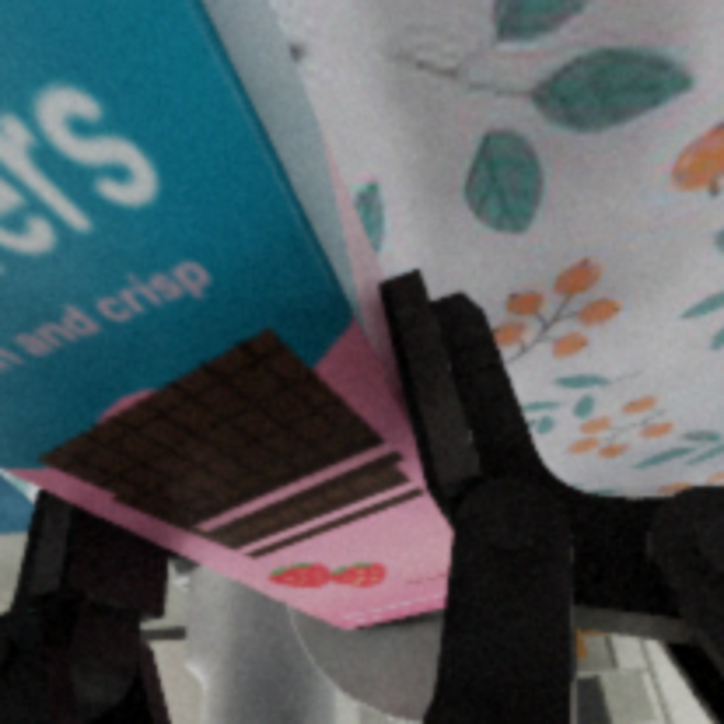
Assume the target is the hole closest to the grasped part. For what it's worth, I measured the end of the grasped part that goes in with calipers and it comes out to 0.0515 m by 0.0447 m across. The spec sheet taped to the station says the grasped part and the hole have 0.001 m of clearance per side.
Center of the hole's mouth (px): (421, 557)
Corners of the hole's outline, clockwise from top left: (349, 507), (481, 490), (506, 615), (356, 629)
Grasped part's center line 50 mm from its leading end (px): (360, 483)
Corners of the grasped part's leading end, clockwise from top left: (329, 496), (471, 457), (511, 593), (345, 631)
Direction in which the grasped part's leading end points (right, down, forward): [0.34, 0.51, 0.79]
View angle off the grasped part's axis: 21 deg
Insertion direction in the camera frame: [0.19, 0.54, 0.82]

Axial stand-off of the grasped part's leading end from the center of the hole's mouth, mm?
Unclear at this size: about 27 to 51 mm. A closer look would help.
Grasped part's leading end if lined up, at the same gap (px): (412, 524)
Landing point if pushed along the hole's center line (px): (420, 571)

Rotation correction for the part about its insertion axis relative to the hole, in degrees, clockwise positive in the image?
+5

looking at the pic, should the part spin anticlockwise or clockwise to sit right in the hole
clockwise

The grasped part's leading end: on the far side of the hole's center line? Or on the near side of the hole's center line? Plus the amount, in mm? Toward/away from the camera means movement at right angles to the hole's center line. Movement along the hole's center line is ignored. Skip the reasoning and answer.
Near side, 5.0 mm

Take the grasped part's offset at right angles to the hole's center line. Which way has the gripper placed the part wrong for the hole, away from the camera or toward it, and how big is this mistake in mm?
Toward the camera, 5.0 mm.

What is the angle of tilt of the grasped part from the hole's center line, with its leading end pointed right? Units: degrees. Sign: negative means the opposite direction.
9

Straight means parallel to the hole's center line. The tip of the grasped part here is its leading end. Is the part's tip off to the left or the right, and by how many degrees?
The right, 9°
